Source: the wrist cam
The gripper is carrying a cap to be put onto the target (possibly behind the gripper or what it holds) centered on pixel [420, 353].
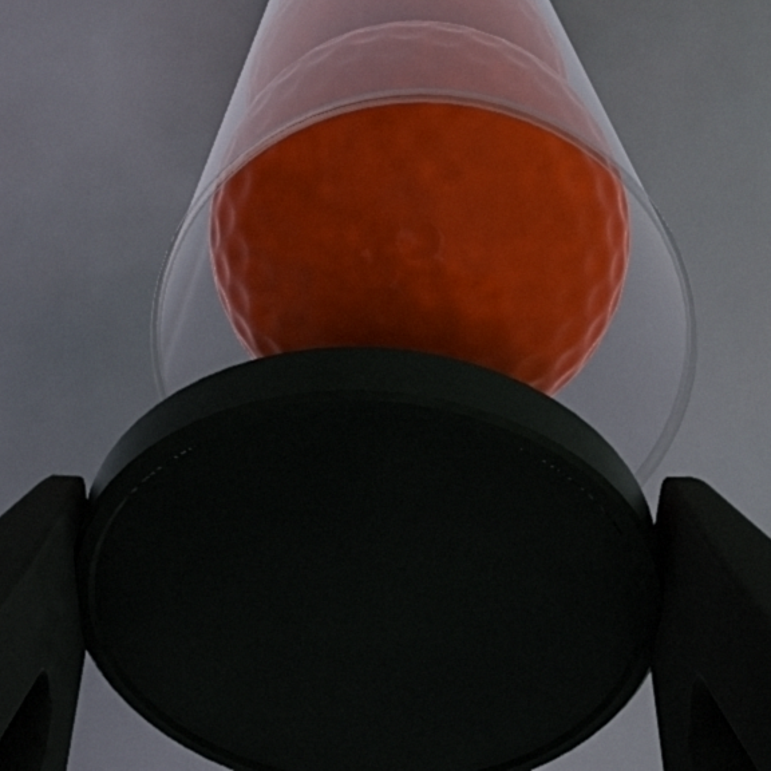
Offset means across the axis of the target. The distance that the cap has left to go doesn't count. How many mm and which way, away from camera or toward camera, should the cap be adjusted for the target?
15 mm toward the camera.
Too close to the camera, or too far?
Too far.
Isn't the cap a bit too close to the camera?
No
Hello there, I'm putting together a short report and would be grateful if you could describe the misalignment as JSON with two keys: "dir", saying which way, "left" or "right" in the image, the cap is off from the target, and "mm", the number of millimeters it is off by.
{"dir": "left", "mm": 5}
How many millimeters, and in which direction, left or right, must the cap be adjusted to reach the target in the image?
5 mm, right
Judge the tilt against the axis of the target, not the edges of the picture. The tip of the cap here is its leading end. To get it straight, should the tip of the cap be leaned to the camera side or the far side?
Lean it 13° to the far side.
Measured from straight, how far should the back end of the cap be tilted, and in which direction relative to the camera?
13°, toward the camera
